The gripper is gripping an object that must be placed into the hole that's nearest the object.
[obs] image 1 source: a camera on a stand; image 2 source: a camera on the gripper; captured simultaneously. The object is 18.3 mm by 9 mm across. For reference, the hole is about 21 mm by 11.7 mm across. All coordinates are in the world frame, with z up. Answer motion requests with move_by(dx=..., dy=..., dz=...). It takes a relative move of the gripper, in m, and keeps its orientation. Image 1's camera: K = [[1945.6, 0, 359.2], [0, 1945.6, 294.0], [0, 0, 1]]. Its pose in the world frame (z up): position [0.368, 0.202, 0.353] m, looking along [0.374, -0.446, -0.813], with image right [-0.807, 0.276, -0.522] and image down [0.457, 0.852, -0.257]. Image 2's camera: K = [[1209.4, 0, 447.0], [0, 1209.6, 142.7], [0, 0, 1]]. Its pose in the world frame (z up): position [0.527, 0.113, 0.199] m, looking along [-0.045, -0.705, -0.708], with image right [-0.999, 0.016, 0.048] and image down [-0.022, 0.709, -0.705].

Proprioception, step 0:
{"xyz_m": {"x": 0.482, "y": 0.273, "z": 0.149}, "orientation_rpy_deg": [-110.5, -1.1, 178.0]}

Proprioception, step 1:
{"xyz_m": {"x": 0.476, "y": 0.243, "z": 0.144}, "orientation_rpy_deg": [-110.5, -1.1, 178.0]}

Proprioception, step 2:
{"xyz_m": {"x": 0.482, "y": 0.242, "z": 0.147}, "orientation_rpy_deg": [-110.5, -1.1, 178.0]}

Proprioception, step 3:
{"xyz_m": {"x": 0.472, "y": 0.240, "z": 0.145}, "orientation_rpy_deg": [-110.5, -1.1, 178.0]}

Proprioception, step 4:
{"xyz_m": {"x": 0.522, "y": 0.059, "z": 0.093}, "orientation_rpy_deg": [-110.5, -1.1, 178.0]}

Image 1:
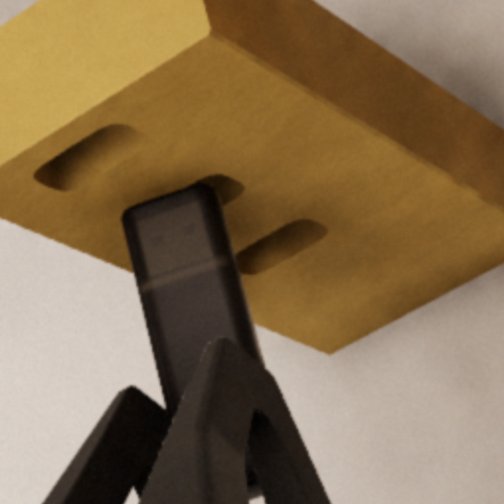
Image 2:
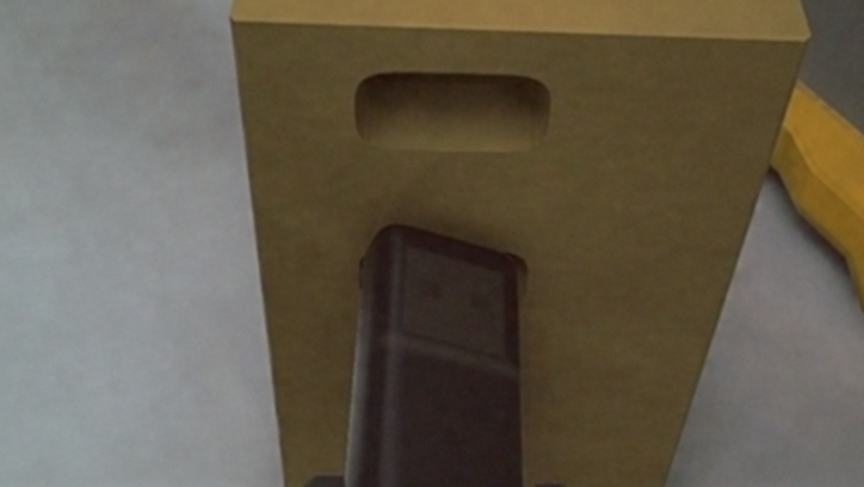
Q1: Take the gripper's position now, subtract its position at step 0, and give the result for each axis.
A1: {"x": 0.040, "y": -0.214, "z": -0.056}
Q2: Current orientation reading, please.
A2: [-110.5, -1.1, 178.0]
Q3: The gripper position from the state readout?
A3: {"x": 0.522, "y": 0.059, "z": 0.093}
